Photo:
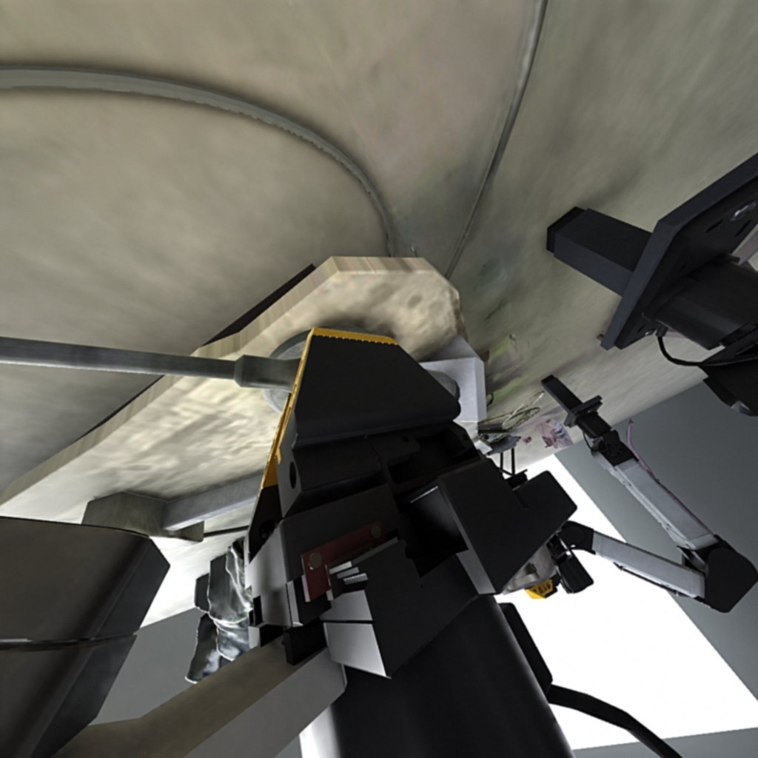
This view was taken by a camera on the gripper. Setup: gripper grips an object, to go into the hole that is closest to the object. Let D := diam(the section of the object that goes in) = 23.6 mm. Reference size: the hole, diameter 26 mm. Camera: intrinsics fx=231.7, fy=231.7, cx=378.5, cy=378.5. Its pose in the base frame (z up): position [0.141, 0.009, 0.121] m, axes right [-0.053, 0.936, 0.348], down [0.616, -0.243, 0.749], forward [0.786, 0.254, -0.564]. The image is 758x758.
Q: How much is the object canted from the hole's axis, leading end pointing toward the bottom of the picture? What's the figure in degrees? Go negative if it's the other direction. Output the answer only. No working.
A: 1
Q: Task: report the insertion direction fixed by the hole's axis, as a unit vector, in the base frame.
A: [0.66, 0.72, -0.23]
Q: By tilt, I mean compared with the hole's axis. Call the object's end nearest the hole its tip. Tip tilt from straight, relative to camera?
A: 24° toward the camera.
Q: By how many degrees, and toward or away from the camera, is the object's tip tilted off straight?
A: 24 degrees, toward the camera.
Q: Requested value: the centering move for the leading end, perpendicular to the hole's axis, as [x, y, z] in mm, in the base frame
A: [4.1, -4.0, -0.8]
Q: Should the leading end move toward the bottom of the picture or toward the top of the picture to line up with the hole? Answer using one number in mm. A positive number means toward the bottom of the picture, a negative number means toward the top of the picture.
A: 3.0
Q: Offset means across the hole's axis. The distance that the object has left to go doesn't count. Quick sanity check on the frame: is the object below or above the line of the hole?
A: Above
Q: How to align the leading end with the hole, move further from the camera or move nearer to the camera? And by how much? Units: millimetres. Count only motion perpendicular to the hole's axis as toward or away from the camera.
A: further, 4.9 mm
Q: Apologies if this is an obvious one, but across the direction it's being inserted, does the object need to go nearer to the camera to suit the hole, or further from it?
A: further
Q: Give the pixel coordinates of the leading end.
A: (445, 389)
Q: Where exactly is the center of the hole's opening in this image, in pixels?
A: (442, 393)
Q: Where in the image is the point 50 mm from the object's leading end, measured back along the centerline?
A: (387, 384)
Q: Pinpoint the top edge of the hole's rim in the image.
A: (442, 375)
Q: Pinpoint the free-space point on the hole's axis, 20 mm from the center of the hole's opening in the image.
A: (432, 392)
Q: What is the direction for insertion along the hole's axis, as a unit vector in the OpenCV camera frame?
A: [0.56, 0.06, 0.83]
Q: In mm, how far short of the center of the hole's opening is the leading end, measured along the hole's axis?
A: 6.9 mm
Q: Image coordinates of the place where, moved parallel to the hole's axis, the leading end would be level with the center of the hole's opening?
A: (448, 389)
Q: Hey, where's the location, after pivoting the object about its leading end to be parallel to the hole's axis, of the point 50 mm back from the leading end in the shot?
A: (415, 386)
